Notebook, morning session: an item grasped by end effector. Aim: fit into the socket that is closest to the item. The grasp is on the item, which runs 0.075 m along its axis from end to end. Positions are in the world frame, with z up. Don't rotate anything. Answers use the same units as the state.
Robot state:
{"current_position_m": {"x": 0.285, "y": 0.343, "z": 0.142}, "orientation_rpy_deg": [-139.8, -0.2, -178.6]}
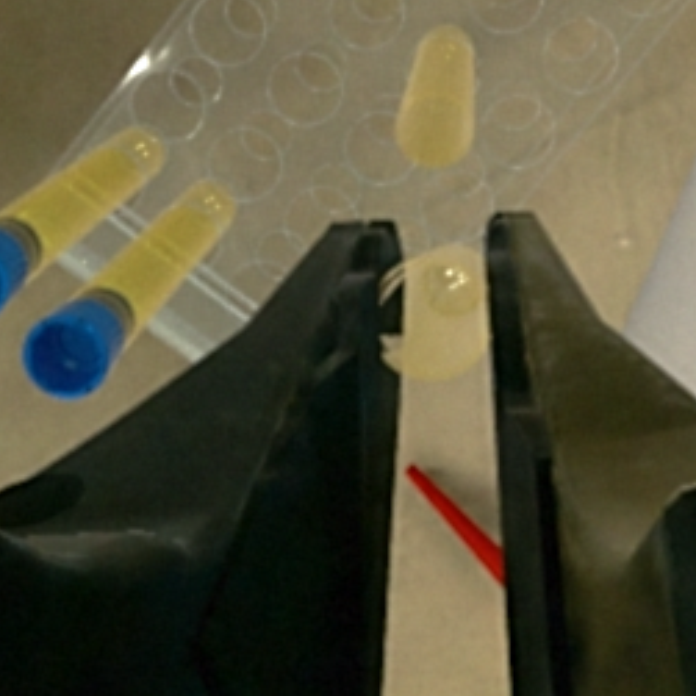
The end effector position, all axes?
{"x": 0.285, "y": 0.343, "z": 0.142}
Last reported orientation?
[-139.8, -0.2, -178.6]
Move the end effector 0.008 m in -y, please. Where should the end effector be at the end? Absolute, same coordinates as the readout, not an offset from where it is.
{"x": 0.285, "y": 0.335, "z": 0.142}
